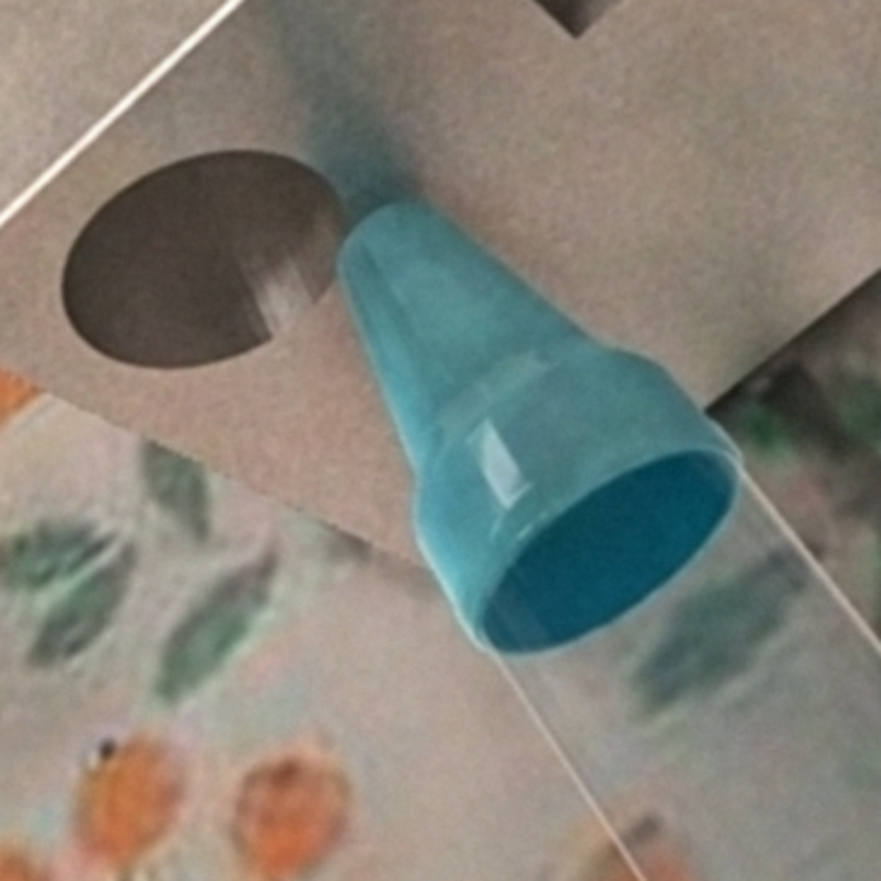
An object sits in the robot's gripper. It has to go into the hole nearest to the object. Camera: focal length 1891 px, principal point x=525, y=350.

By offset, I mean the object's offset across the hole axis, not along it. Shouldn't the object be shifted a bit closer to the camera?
Yes
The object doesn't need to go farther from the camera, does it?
No, it doesn't.
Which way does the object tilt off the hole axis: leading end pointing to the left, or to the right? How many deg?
7° left
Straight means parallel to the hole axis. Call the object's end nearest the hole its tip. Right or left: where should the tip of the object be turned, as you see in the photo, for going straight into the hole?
right
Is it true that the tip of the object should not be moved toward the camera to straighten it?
Yes
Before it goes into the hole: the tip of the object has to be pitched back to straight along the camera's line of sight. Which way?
Away from the lens
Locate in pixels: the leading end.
x=384, y=238
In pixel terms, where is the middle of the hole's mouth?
x=208, y=264
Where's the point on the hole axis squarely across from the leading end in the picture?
x=218, y=288
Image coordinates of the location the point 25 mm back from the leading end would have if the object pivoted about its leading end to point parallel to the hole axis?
x=472, y=403
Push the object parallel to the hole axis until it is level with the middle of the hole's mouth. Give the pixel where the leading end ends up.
x=373, y=216
